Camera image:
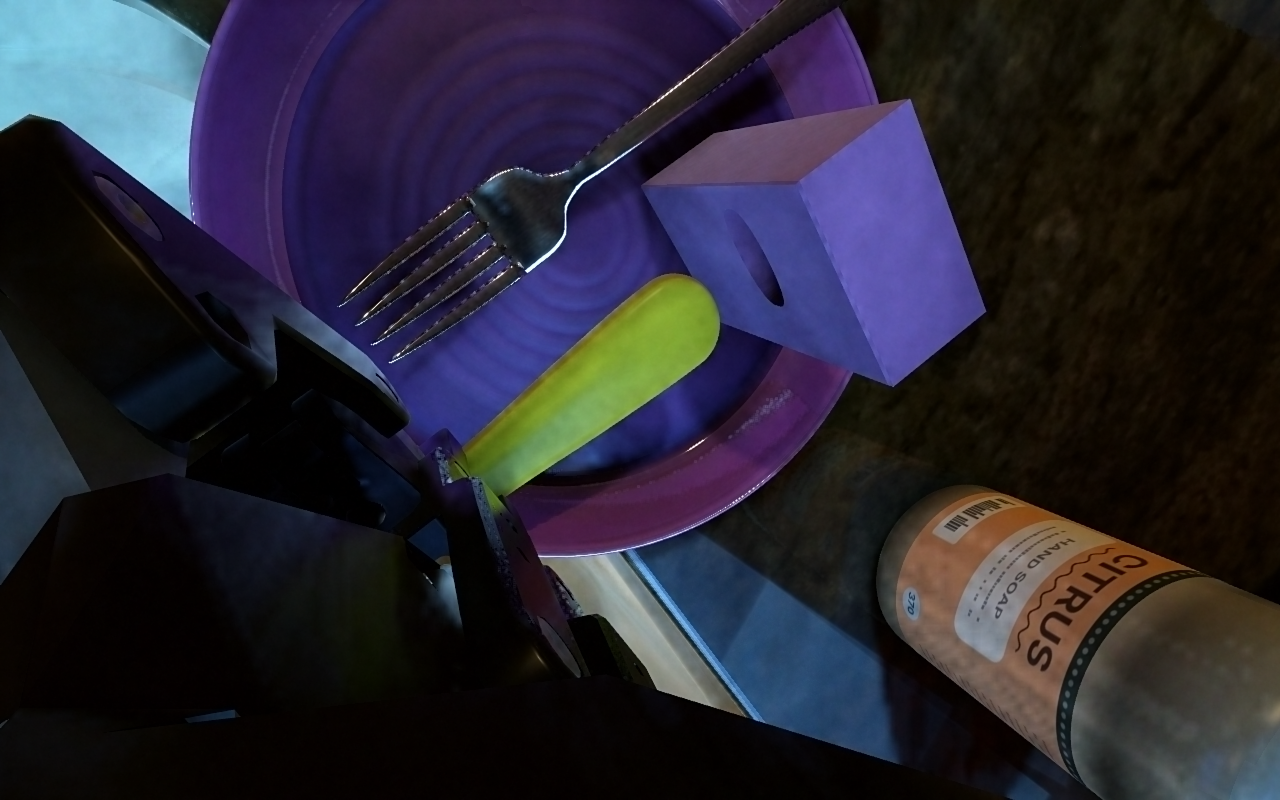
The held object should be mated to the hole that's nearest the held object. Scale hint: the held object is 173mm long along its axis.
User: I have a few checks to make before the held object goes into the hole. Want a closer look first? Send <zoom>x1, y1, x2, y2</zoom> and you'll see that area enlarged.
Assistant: <zoom>330, 120, 890, 680</zoom>
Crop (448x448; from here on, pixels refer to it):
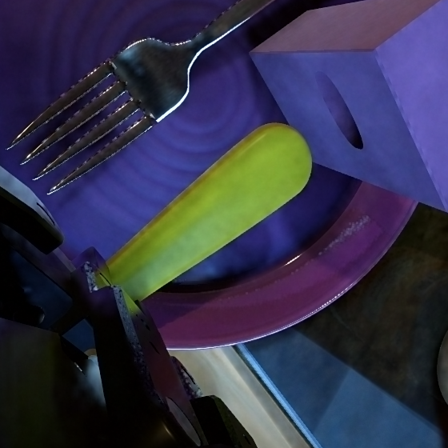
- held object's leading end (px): [304, 140]
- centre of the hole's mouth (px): [339, 111]
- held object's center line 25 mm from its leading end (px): [236, 193]
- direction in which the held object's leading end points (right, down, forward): [0.78, -0.61, 0.11]
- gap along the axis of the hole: 14.2 mm
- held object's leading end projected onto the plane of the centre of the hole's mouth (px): [342, 112]
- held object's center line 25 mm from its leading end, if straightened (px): [236, 192]
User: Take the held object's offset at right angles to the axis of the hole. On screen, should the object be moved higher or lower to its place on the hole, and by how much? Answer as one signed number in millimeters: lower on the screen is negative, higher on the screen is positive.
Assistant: +0.7 mm
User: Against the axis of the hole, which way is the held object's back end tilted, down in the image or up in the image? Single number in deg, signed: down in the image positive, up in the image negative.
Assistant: 1
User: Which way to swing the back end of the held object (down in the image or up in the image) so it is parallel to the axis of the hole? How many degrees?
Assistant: 1 degree up
